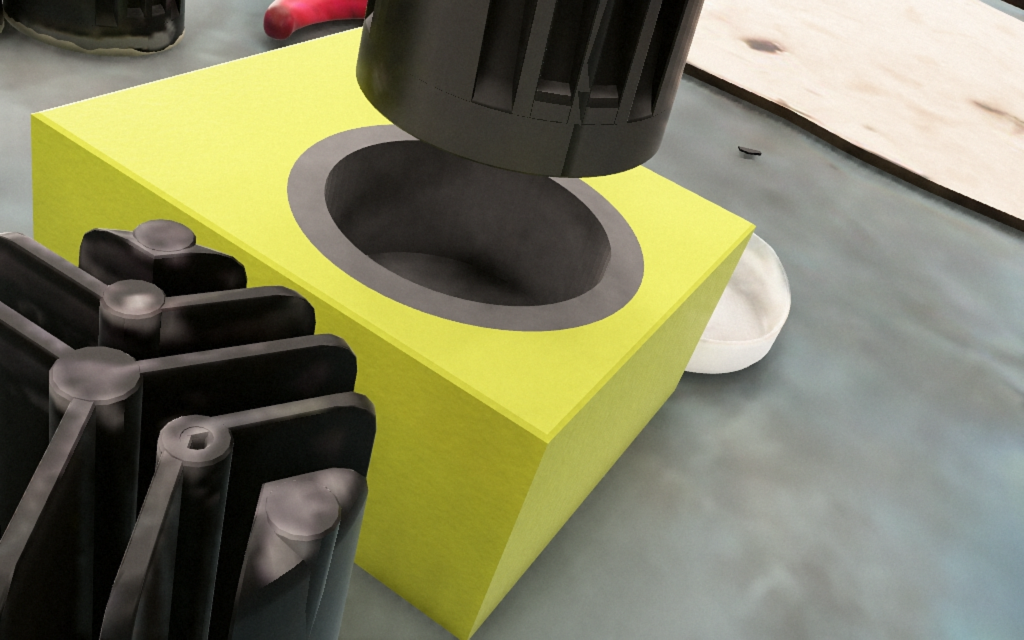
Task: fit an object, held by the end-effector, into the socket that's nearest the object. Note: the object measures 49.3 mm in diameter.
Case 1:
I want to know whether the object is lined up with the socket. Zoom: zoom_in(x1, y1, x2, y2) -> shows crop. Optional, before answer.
zoom_in(200, 0, 750, 550)
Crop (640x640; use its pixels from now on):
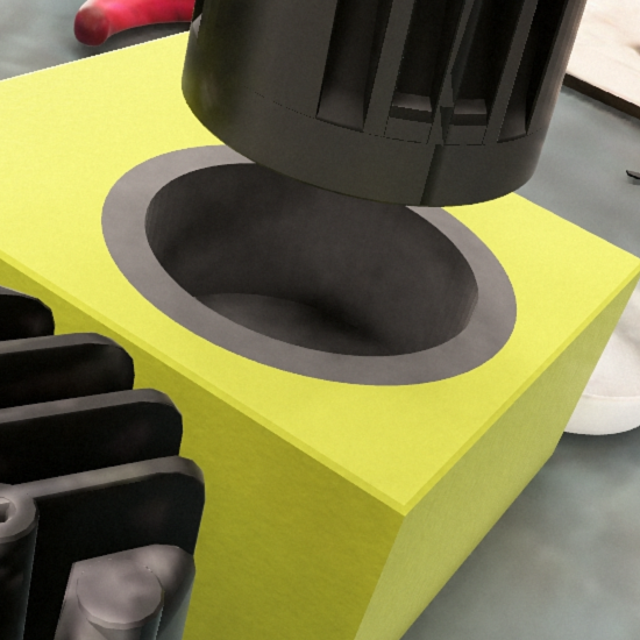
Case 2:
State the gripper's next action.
Swing the object's back end 2.9° right, pivoting on its bottom. Shift the object 0.09 cm left. Then guide it straight in.
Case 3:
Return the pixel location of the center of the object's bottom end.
(362, 114)
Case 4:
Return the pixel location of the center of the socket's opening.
(316, 250)
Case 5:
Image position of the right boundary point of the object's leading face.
(537, 159)
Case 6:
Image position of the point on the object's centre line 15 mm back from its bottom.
(388, 7)
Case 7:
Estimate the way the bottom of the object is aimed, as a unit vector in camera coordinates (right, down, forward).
[-0.22, 0.78, 0.59]
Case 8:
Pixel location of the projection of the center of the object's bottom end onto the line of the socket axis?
(356, 112)
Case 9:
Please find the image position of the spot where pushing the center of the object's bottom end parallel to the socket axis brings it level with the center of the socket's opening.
(322, 251)
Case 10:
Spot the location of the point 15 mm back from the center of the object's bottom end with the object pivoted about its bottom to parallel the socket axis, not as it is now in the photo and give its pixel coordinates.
(393, 8)
